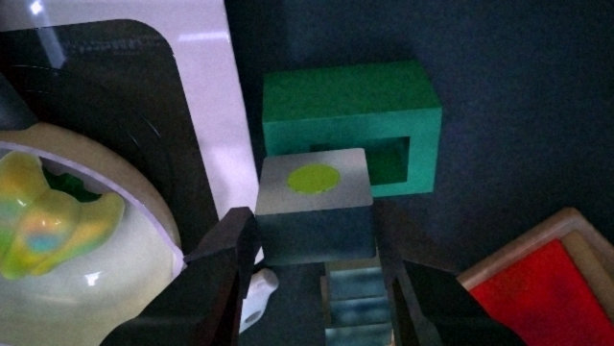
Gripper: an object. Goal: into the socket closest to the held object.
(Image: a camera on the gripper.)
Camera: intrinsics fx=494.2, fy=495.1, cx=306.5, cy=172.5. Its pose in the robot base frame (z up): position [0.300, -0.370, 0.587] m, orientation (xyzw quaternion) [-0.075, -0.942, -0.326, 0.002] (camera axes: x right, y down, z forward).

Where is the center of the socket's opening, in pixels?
(359, 164)

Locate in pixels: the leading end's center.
(316, 176)

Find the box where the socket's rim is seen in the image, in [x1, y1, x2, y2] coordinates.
[309, 135, 410, 190]

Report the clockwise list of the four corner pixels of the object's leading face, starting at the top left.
(264, 156), (363, 147), (366, 194), (273, 203)

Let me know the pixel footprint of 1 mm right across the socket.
2.5

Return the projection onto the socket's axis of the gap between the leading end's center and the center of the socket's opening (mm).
7

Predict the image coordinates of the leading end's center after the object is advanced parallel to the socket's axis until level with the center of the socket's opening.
(315, 165)

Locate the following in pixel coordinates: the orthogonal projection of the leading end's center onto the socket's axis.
(362, 174)

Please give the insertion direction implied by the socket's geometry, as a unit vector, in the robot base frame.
[0.00, 0.00, -1.00]

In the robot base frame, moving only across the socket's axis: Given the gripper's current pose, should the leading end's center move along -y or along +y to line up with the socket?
+y

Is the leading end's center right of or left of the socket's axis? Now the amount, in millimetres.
17 mm left

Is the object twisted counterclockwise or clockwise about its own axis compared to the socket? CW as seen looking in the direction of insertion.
counterclockwise

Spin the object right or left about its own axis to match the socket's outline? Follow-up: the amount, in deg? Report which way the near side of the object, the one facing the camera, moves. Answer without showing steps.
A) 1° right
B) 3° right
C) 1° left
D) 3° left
B

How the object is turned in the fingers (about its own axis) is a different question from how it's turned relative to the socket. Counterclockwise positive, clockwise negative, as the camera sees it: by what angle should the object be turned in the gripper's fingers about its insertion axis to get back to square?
-6°

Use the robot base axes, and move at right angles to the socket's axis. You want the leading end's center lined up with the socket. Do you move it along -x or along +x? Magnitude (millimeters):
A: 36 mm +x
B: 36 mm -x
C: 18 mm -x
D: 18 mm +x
C

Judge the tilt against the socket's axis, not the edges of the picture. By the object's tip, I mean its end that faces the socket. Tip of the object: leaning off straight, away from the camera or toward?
Away

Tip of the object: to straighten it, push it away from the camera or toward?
Toward

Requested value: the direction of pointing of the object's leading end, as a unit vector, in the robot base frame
[-0.05, 0.12, -0.99]

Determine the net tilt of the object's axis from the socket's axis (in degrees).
7
